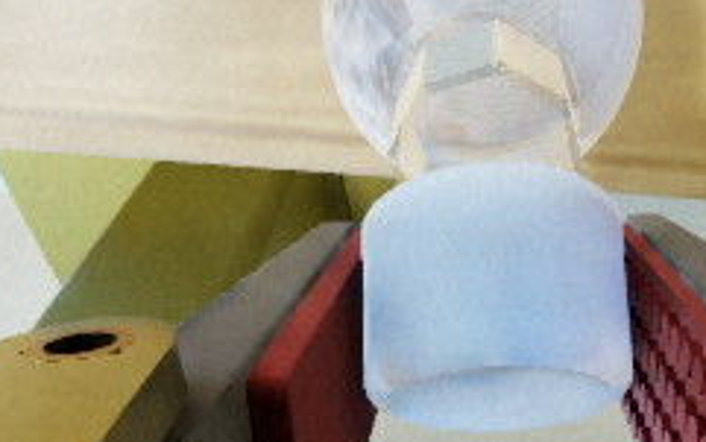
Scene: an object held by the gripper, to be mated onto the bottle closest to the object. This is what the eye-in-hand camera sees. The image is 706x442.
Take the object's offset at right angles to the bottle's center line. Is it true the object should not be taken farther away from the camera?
Yes
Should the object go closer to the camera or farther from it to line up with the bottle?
Closer
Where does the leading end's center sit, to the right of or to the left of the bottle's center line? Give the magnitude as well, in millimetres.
right, 0.3 mm
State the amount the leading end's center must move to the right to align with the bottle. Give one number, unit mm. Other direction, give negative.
-0.3
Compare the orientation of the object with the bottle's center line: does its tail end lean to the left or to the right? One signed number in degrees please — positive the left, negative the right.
-1
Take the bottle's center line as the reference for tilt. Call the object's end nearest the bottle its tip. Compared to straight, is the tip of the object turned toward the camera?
Yes
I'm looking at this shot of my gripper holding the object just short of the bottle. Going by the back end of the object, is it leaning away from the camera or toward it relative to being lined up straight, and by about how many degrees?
Away from the camera, 33°
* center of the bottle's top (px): (487, 165)
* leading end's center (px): (491, 229)
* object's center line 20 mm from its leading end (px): (498, 381)
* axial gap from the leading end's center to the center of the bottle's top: 11.3 mm
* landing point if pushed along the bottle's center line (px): (490, 188)
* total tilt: 33°
